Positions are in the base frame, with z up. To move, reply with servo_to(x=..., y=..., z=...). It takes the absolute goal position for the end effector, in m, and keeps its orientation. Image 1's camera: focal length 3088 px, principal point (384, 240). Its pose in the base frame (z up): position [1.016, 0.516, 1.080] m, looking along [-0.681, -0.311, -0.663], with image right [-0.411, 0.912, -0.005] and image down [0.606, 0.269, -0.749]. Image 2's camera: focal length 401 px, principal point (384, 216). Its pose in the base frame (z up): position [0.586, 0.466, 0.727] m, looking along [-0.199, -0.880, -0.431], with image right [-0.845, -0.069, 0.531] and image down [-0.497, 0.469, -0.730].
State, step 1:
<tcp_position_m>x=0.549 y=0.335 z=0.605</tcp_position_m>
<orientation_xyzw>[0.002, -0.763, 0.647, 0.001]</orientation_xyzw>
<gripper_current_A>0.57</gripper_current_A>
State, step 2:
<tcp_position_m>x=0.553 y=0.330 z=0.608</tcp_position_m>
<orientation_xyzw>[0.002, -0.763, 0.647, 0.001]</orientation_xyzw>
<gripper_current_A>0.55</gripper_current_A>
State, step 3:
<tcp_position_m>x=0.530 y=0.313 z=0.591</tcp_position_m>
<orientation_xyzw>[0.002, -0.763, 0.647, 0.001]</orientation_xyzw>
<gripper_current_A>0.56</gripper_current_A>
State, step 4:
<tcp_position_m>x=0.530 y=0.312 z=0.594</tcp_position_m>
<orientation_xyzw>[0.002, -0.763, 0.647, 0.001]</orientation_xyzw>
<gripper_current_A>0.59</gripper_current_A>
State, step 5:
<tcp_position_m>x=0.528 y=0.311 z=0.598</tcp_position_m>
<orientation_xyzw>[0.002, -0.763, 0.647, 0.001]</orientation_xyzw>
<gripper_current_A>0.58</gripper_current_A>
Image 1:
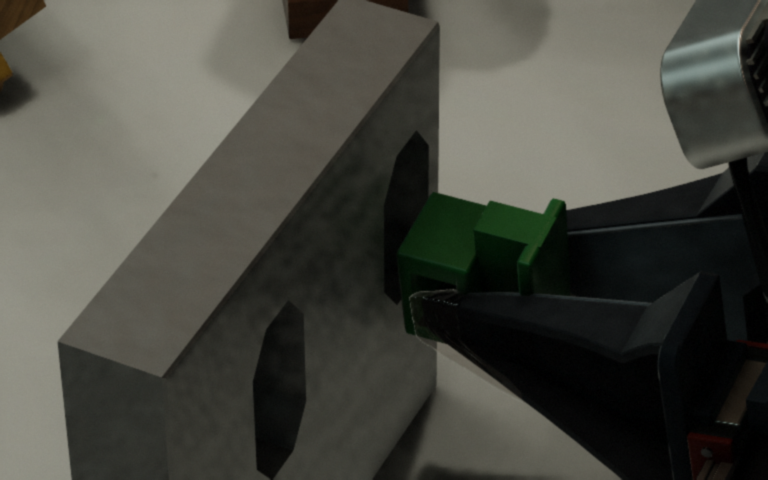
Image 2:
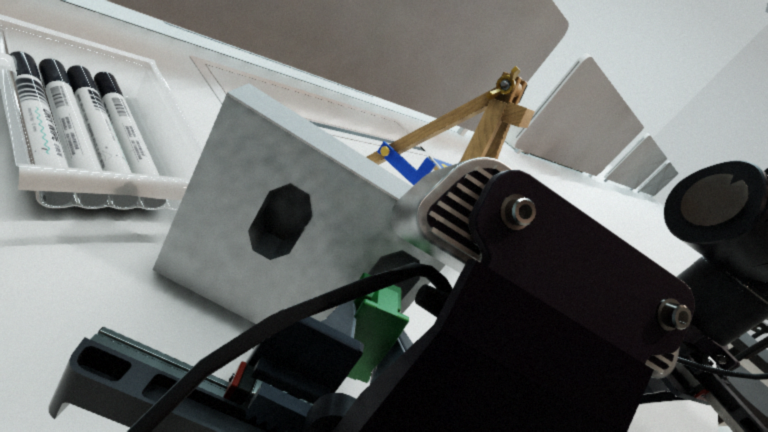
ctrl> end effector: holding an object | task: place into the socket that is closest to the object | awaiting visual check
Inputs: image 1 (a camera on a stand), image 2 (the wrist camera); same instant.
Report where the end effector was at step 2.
x=0.553 y=0.330 z=0.608
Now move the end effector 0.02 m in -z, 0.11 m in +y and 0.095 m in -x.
servo_to(x=0.433, y=0.421, z=0.578)
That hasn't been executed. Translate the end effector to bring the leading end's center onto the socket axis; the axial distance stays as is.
servo_to(x=0.525, y=0.311, z=0.607)
